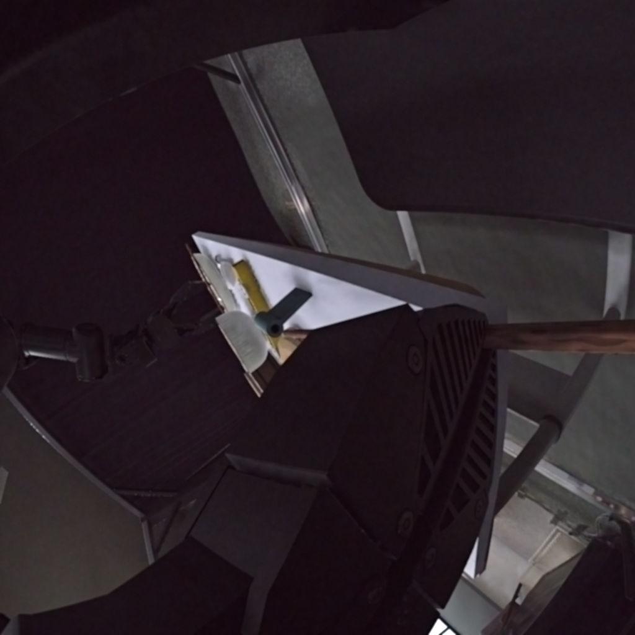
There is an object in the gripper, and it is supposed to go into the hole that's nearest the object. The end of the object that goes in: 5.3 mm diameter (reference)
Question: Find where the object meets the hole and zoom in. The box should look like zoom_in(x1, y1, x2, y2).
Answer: zoom_in(220, 280, 320, 380)
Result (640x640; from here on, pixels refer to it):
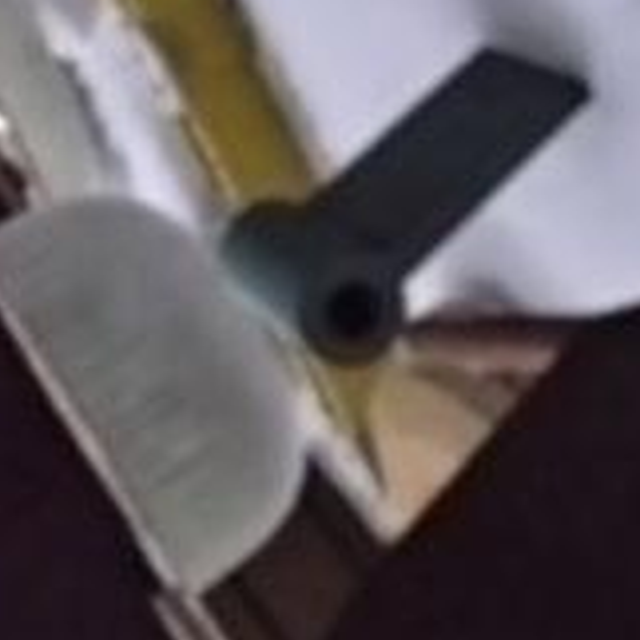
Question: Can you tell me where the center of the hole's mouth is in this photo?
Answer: [353, 311]
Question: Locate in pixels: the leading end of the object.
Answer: [420, 337]
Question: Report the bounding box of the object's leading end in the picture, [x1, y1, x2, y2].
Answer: [398, 313, 442, 361]
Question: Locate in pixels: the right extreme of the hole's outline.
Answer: [384, 307]
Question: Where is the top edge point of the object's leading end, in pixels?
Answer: [417, 313]
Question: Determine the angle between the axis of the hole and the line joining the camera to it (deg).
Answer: 25°
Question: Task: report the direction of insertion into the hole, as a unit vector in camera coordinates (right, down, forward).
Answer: [-0.46, -0.22, 0.86]
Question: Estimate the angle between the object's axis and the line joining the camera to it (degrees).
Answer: 23°
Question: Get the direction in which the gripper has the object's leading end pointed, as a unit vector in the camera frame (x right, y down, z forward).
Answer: [-0.48, 0.03, 0.88]
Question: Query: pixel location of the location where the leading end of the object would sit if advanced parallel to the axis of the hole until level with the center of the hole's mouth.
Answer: [324, 269]
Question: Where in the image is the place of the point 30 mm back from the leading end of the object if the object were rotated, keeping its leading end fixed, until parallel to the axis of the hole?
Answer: [540, 422]
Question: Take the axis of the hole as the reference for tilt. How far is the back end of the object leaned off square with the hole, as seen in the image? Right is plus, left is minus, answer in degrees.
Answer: 2°
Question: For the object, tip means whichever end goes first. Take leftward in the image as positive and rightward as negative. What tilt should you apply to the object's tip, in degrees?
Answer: -2°
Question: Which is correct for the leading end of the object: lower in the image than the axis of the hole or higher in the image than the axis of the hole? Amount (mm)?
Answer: higher, 5.7 mm
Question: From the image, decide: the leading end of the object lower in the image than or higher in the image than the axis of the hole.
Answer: higher
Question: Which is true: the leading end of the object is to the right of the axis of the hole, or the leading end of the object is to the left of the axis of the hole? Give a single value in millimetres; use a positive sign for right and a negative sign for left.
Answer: -3.4
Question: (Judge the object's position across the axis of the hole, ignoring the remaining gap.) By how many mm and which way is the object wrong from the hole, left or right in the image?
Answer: 3.4 mm left
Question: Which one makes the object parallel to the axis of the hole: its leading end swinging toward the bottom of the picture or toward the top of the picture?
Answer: up
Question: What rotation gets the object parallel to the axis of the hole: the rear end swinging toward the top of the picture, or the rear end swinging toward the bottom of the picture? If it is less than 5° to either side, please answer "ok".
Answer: down
